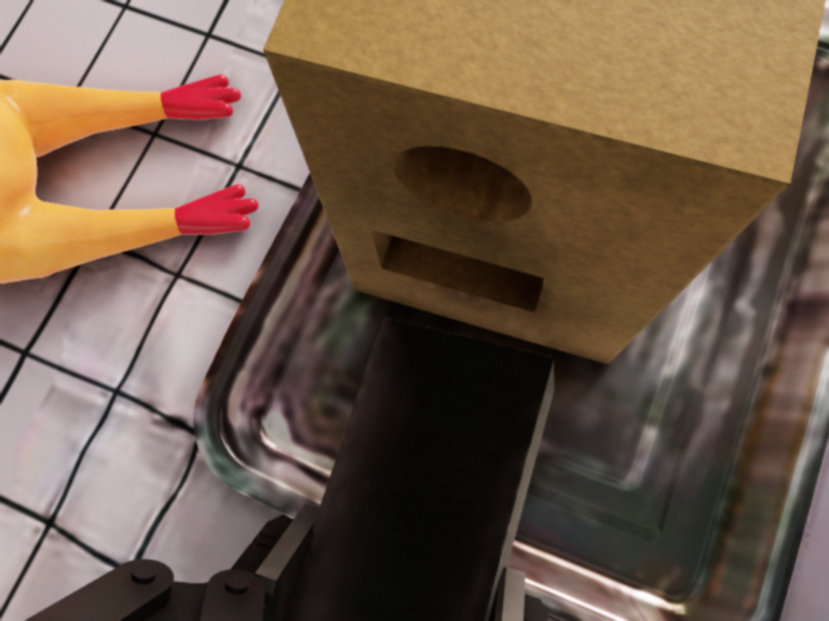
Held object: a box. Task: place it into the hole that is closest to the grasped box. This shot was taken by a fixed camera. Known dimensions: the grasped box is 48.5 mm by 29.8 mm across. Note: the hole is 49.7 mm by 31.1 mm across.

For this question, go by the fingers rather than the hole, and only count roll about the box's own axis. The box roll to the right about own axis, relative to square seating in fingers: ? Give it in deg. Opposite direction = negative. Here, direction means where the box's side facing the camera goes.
-9

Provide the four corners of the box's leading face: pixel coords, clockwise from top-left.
x=383, y=314, x=556, y=354, x=554, y=389, x=402, y=352

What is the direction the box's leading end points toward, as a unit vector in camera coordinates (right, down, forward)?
[0.30, -0.89, 0.34]

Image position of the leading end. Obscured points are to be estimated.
x=471, y=353

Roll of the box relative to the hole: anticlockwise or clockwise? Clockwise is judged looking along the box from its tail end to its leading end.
anticlockwise

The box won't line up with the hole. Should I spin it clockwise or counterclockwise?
Spin it 9° clockwise.

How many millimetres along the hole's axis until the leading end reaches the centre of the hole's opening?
20 mm

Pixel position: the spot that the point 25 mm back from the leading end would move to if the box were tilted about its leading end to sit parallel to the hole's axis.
x=446, y=436

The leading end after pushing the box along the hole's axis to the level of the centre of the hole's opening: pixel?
x=491, y=289

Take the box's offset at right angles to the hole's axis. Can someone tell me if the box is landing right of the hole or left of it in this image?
It's landing right of it.

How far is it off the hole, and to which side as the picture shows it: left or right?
11 mm to the right

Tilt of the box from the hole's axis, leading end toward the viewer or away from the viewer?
away

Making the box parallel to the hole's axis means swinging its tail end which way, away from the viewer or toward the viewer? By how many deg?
5° away

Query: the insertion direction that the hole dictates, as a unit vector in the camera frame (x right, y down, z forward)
[0.30, -0.92, 0.26]

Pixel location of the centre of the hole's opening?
x=457, y=273

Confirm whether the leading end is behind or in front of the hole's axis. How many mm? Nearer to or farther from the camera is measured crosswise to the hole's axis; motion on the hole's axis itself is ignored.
5 mm behind

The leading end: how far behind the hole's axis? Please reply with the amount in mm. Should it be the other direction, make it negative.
5

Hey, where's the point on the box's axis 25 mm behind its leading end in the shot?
x=447, y=435

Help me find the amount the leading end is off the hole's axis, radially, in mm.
12
